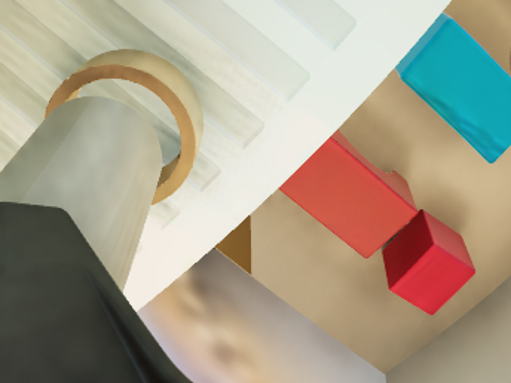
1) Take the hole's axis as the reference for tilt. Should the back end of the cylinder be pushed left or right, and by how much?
Left, 4°
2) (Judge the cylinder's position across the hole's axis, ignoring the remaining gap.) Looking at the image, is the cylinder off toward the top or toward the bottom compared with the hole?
It's off toward the top of the image.
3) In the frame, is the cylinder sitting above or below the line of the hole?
Above
